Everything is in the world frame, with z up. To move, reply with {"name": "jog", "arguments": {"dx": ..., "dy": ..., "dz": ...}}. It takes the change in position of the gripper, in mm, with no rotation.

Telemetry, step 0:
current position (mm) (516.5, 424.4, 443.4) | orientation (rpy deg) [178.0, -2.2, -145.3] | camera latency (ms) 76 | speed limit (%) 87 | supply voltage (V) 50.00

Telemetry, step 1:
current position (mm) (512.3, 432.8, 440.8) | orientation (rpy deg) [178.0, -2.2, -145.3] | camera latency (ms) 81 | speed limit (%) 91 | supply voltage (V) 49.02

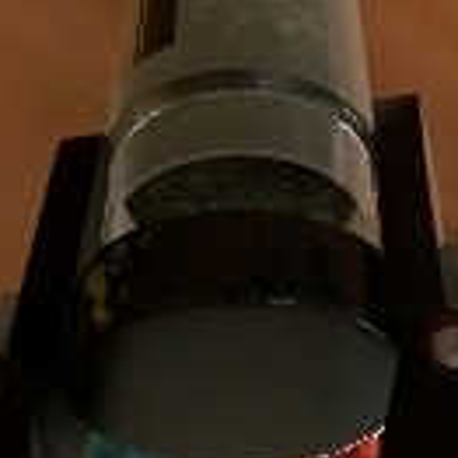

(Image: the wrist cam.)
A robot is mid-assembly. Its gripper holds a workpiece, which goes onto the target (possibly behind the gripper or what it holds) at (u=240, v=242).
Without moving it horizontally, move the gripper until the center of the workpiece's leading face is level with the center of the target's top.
{"name": "jog", "arguments": {"dx": 0.0, "dy": 0.0, "dz": -11.8}}
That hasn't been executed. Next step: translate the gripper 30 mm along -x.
{"name": "jog", "arguments": {"dx": -30.0, "dy": 0.0, "dz": 0.0}}
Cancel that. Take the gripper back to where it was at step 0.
{"name": "jog", "arguments": {"dx": 4.2, "dy": -8.4, "dz": 2.6}}
